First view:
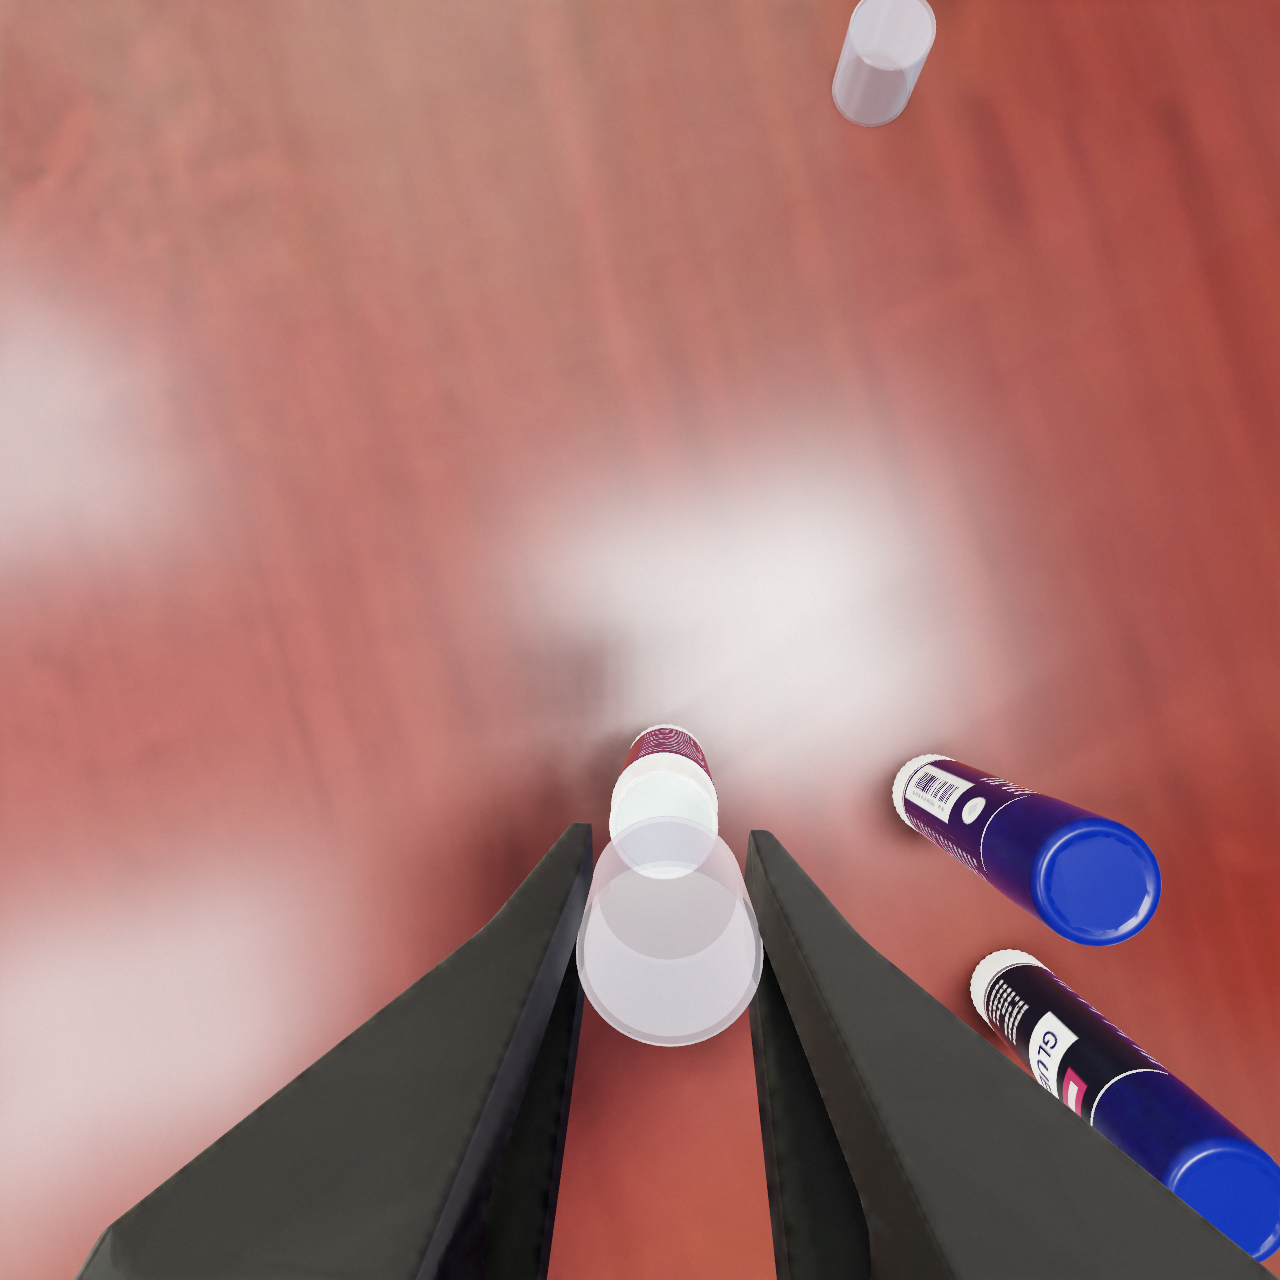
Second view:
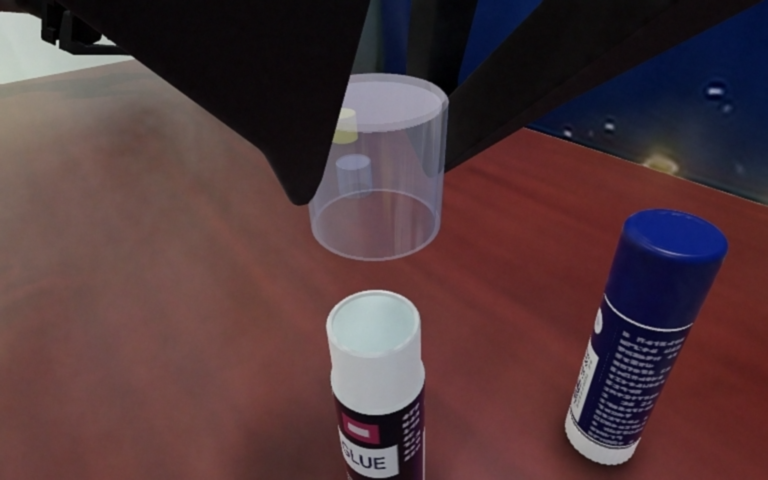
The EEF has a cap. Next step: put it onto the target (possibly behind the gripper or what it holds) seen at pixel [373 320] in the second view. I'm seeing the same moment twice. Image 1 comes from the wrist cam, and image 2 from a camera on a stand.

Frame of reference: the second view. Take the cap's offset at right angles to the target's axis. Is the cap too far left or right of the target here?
right

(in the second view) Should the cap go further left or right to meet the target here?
left

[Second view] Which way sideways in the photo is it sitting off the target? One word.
right

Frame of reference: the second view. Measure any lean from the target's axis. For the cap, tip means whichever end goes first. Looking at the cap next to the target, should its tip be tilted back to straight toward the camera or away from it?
Its tip should be tilted back toward the camera.

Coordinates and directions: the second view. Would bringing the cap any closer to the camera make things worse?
Yes

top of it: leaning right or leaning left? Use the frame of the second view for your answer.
right

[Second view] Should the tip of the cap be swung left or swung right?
It should be swung right.

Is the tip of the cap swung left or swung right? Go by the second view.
It's swung left.
